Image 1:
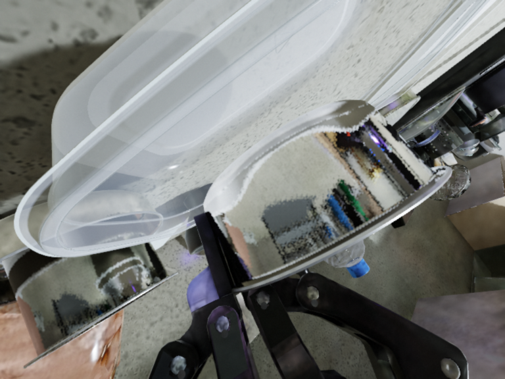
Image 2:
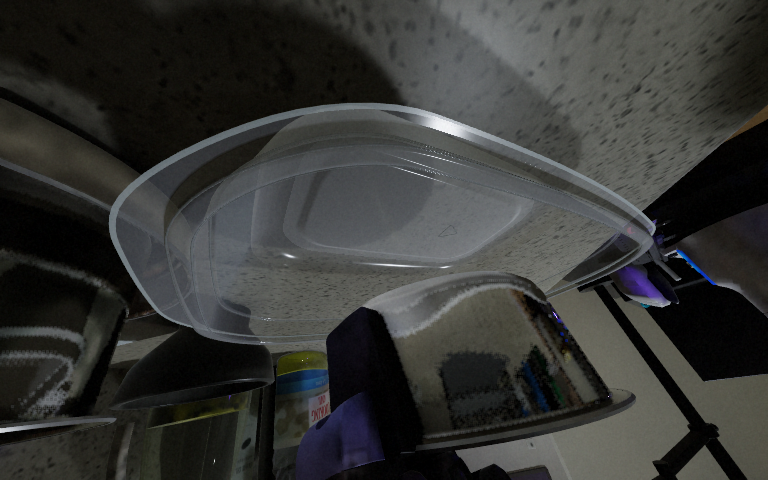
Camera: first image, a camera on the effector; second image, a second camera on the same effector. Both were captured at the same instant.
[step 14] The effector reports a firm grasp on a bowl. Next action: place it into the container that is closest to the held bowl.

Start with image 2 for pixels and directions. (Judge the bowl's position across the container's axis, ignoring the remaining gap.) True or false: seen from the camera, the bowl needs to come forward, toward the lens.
False

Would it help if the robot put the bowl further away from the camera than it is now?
Yes

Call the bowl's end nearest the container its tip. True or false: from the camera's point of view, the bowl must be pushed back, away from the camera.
True

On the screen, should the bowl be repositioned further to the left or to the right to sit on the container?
It should be repositioned further to the right.

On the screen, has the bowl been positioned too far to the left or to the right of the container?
It has been positioned too far to the left.

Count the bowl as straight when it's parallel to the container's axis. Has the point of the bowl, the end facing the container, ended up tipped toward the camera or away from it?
Away from it

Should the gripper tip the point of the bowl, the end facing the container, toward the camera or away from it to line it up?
Toward the camera

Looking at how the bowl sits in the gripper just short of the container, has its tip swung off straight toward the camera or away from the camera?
Its tip has swung 2° away from the camera.
